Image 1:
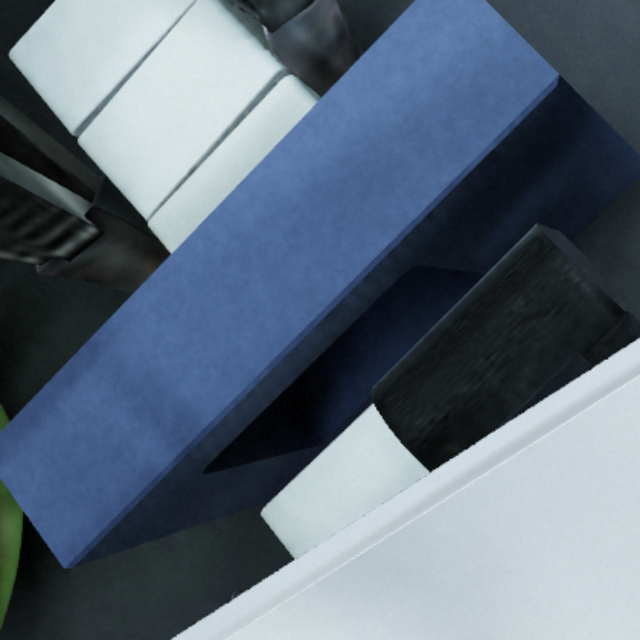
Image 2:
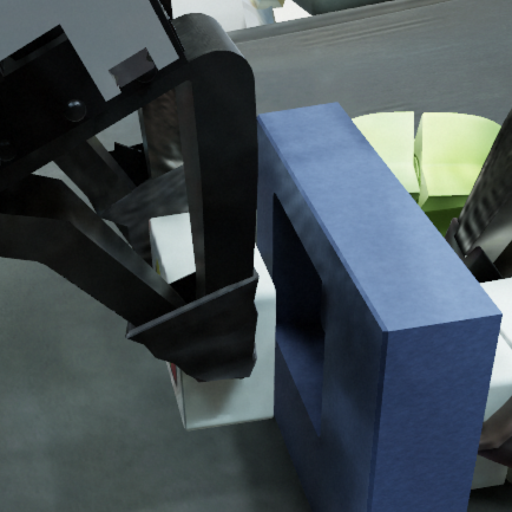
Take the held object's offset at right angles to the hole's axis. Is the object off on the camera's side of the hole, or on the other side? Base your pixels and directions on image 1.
the camera's side
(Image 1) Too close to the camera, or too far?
Too close.
